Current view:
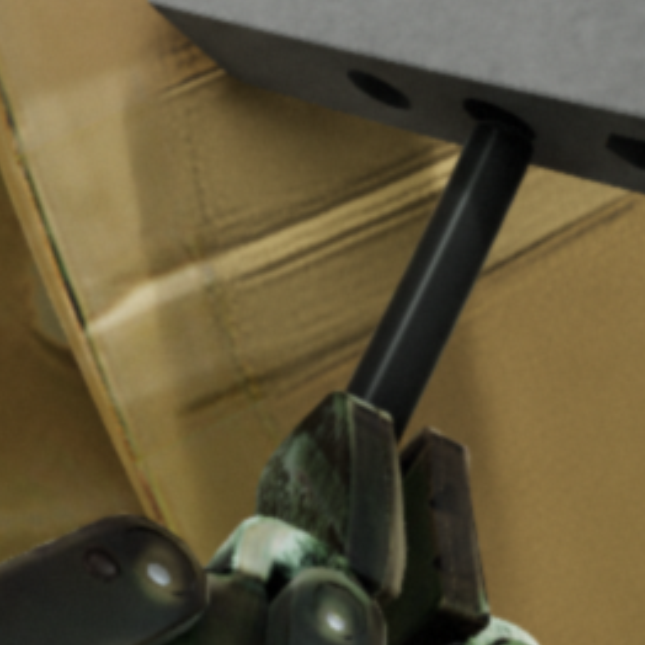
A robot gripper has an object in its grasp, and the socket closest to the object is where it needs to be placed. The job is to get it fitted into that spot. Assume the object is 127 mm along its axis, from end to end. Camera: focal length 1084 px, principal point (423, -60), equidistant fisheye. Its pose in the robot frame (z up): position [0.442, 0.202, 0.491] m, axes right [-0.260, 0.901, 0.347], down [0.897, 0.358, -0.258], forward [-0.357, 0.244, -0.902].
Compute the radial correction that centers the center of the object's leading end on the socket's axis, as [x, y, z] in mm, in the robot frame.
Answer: [-0.5, -2.4, 0.8]
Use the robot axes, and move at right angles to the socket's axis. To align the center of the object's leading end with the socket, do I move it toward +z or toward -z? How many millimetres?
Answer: +z, 0.8 mm
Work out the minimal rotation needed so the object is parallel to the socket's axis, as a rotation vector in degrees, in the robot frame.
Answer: [1, 4, -1]
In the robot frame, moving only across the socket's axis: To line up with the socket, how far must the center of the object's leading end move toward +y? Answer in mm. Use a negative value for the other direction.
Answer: -2.4
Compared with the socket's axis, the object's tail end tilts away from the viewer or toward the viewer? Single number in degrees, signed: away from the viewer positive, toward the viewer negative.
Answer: -3.9
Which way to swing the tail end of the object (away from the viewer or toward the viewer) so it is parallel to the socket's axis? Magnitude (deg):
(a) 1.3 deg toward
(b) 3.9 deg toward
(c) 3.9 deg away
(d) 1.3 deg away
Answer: c
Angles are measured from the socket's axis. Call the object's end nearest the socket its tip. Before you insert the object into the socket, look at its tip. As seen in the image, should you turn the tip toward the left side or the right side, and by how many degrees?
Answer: The right side, 2.0 degrees
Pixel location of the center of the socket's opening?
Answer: (499, 120)
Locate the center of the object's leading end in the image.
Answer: (507, 132)
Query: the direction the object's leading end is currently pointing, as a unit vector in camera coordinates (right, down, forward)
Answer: [0.42, -0.78, 0.47]
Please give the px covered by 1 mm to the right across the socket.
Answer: 6.3
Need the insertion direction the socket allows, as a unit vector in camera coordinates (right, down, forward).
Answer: [0.45, -0.80, 0.40]
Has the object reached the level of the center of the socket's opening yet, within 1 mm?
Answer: Yes
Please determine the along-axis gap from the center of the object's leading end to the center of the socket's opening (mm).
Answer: 0.7 mm
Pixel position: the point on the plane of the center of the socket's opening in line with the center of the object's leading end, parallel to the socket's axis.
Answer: (509, 129)
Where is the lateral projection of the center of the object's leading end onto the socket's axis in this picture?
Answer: (497, 124)
